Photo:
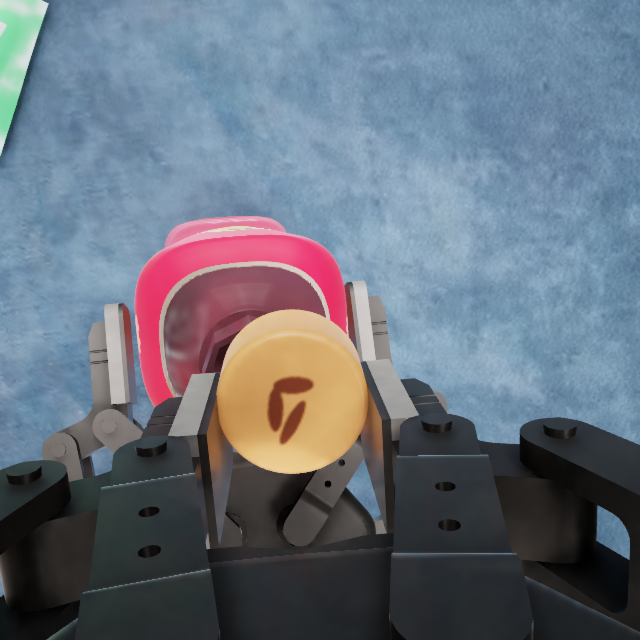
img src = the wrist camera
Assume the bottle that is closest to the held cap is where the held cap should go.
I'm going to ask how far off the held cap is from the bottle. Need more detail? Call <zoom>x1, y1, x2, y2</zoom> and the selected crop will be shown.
<zoom>130, 190, 450, 510</zoom>
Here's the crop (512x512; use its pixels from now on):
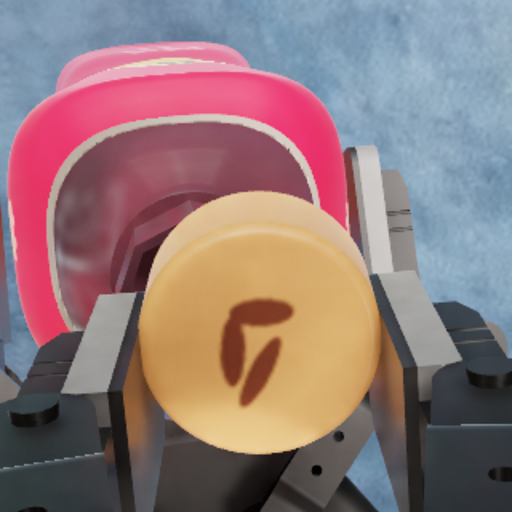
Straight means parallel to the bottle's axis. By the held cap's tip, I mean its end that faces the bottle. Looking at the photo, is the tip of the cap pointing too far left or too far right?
It's pointing too far right.
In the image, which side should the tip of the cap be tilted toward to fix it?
Left
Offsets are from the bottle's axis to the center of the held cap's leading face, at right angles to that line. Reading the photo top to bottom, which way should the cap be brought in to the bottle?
Toward the bottom
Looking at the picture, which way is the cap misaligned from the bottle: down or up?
Up
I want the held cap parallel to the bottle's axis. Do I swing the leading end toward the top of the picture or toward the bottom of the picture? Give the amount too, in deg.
Down, 2.9°
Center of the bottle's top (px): (202, 300)
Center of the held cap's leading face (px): (259, 299)
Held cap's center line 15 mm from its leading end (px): (259, 335)
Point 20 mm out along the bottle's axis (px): (212, 338)
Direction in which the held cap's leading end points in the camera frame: [-0.04, -0.22, 0.98]
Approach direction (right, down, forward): [-0.15, -0.17, 0.97]
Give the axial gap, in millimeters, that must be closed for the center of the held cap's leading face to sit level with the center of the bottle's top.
Can't tell exactly when looking along the axis: about 5 to 24 mm. A side view would help.
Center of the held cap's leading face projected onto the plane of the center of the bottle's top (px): (250, 280)
